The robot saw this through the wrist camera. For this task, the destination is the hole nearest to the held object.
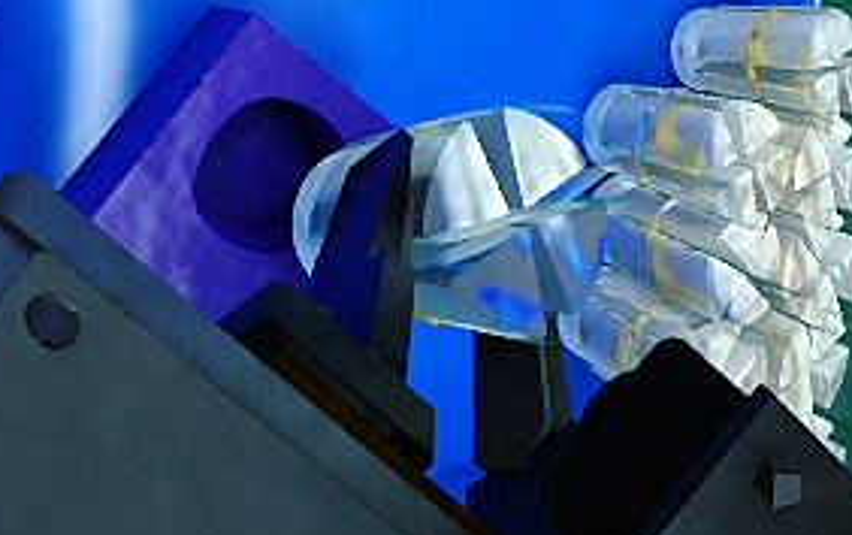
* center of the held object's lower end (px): (356, 220)
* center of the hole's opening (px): (273, 175)
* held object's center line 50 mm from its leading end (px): (467, 218)
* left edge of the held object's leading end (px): (290, 231)
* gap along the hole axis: 18.7 mm
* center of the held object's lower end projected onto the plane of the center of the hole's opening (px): (331, 202)
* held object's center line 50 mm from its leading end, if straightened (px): (448, 289)
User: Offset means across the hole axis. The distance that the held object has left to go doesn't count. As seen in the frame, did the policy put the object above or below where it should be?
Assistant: Below
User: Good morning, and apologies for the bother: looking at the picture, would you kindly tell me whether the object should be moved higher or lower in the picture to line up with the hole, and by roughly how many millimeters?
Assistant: Higher, by 9.3 mm
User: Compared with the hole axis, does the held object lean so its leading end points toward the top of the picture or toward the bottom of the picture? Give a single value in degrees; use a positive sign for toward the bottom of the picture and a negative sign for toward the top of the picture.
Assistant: 15.0
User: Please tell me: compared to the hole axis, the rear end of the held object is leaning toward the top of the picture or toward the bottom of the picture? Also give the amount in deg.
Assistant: up, 15.0°
